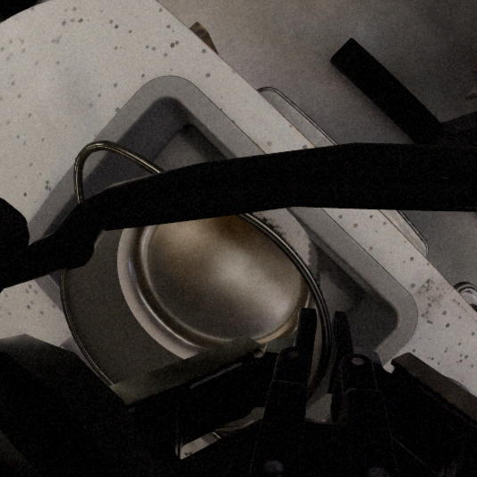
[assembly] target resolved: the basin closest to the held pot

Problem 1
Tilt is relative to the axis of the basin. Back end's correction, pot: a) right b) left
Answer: a

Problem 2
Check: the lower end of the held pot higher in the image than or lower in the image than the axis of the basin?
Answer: higher

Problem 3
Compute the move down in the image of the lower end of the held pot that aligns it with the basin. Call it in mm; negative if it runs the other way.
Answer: 20.7

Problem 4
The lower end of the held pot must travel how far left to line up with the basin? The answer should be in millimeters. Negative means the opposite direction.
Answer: 15.4

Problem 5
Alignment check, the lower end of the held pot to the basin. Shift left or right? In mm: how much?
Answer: left, 15.4 mm

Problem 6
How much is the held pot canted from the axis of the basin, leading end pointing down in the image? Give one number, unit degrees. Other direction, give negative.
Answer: -12

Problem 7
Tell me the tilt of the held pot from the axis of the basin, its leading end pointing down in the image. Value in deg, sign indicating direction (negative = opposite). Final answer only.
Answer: -12

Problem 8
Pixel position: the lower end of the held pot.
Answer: (219, 274)

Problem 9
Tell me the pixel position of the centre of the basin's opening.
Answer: (204, 293)

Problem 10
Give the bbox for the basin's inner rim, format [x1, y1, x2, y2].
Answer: [28, 86, 407, 456]

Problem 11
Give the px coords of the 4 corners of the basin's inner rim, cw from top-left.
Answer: (165, 86), (407, 320), (247, 456), (28, 251)

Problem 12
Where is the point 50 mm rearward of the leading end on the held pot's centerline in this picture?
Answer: (188, 318)

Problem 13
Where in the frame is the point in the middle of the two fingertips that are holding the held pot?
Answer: (322, 326)

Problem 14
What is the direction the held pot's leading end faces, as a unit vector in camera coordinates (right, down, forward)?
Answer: [0.18, -0.20, 0.96]

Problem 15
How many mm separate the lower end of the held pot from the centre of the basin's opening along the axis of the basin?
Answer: 30.3 mm

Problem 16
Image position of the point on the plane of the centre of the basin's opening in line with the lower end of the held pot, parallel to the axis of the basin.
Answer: (226, 263)

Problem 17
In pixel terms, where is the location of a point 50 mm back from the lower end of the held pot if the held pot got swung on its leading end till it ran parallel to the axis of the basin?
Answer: (203, 300)
